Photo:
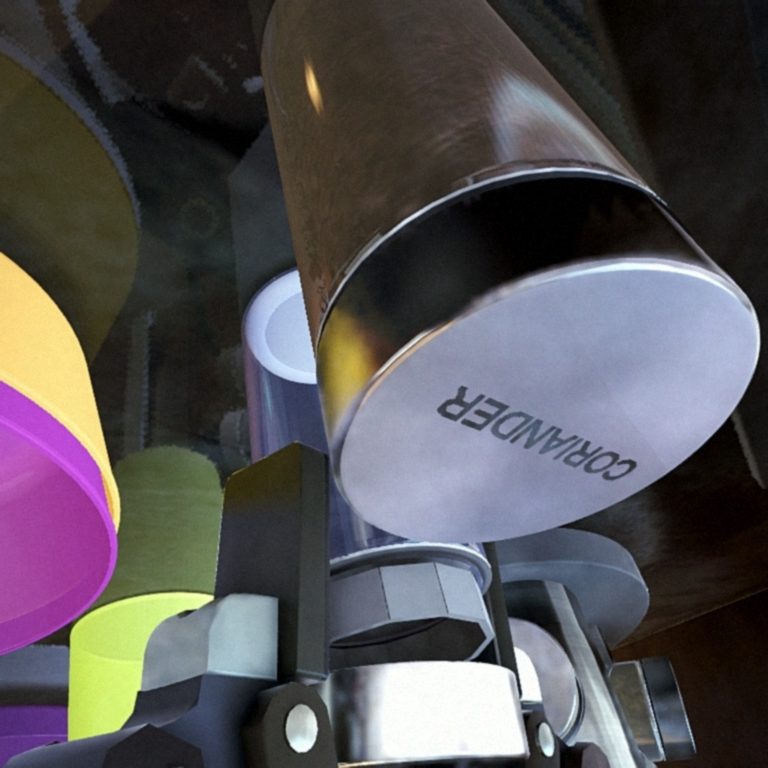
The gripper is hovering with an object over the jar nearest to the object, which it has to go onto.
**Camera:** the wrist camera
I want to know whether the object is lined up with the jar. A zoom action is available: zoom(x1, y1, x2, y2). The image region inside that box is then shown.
zoom(220, 358, 630, 768)
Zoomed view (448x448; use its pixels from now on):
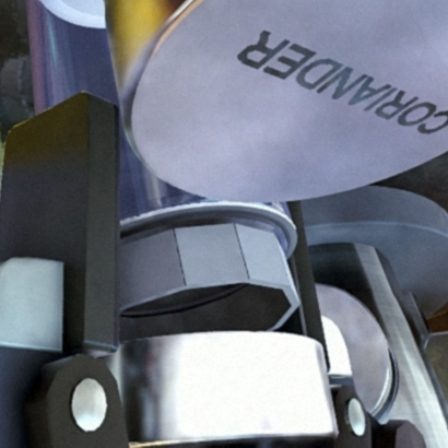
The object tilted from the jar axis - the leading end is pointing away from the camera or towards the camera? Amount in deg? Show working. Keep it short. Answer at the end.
Leading end at (185,362)
10 mm back along its center line: (190,435)
If it were straight, that would be at (198,432)
The difference has a component of 1.4 px away from the camera
At about 1.4 px/mm, that's 1.4 / 1.4 = 1.0 mm
Its back end leans asin(1.0 / 10) = 6° that way, so its leading end points towards the camera
Answer: 6 degrees towards
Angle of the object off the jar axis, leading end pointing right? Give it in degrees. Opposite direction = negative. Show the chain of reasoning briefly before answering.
Leading end at (185,362)
10 mm back along its center line: (190,435)
If it were straight, that would be at (198,432)
The difference has a component of 8.7 px left
At about 6.73 px/mm, that's 8.7 / 6.73 = 1.3 mm
Its back end leans asin(1.3 / 10) = 7° that way, so its leading end points right
Answer: 7
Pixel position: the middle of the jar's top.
(188,329)
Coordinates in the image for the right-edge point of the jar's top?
(300,302)
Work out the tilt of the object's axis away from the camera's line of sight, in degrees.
81
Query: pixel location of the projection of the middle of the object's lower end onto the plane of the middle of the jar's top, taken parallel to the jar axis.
(179,332)
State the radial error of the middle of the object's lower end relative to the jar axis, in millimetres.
1.7
